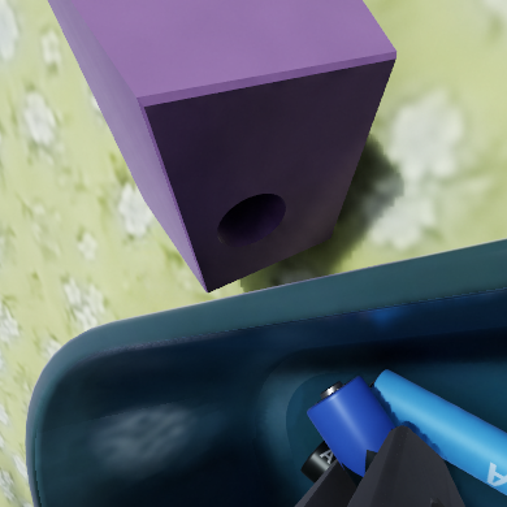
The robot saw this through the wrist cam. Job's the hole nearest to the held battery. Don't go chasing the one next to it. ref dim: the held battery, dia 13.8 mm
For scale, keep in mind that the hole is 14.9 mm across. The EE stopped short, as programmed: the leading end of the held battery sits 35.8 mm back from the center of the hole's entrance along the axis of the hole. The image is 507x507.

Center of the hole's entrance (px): [253, 222]
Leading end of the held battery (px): [329, 387]
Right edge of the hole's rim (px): [285, 203]
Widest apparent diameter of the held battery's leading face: 60 px
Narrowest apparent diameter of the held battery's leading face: 1 px
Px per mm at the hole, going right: 5.0
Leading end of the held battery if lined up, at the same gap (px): [353, 370]
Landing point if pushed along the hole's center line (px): [235, 247]
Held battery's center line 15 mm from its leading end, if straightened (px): [368, 445]
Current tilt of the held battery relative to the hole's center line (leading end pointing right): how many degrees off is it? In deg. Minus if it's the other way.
0
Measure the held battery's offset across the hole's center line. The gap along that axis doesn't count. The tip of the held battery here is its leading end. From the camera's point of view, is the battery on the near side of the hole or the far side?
The far side.
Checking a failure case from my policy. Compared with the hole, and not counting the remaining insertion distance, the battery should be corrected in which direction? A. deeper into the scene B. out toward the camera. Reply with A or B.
B
